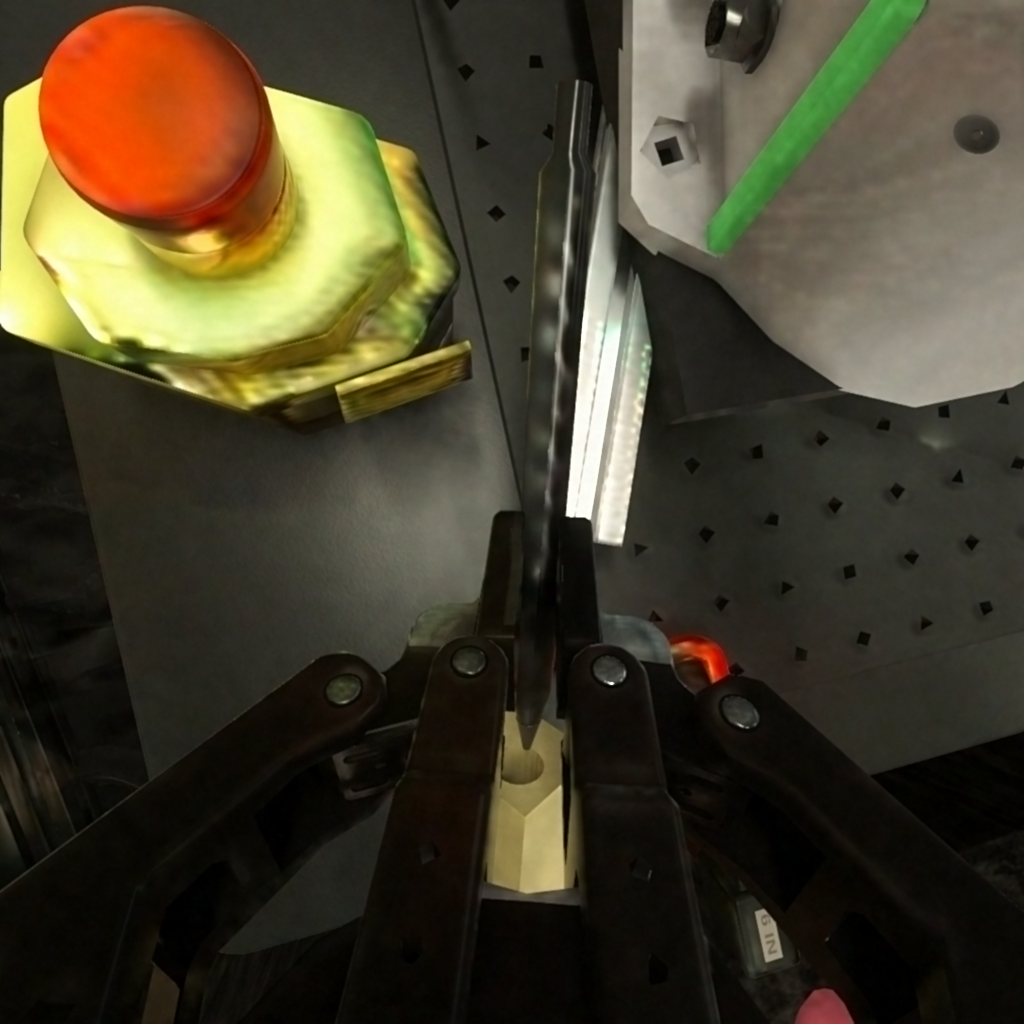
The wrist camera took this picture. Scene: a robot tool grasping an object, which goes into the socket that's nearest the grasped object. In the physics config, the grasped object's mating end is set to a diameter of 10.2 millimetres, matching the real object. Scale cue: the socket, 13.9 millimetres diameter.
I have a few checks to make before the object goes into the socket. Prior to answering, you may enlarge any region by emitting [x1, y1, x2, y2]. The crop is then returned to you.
[430, 550, 670, 790]
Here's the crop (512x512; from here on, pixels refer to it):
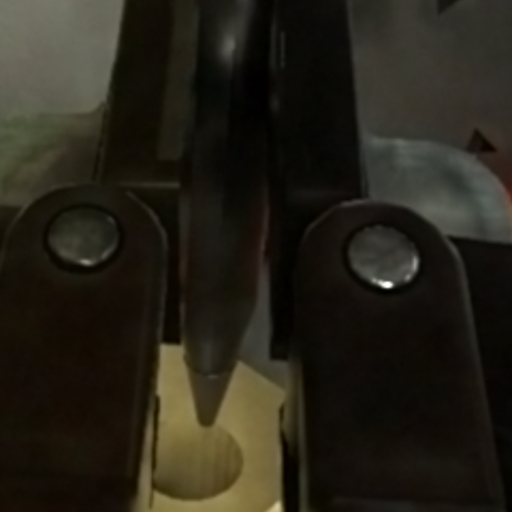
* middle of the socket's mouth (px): (188, 457)
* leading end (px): (206, 420)
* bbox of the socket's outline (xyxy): [134, 416, 243, 501]
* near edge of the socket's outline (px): (185, 500)
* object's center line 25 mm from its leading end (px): (218, 252)
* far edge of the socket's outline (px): (191, 416)
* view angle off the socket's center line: 44.9 degrees
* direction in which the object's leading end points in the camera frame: [-0.05, 0.92, 0.39]
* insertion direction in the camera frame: [-0.05, 0.92, 0.38]
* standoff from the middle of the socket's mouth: 9.2 mm
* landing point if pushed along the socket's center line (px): (201, 477)
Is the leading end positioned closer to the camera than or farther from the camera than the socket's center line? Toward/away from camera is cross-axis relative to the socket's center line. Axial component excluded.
closer
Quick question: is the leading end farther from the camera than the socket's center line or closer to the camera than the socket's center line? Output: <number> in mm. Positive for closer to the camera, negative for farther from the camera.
+3.1
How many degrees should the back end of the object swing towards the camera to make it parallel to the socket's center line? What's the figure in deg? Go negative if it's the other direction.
-0.4
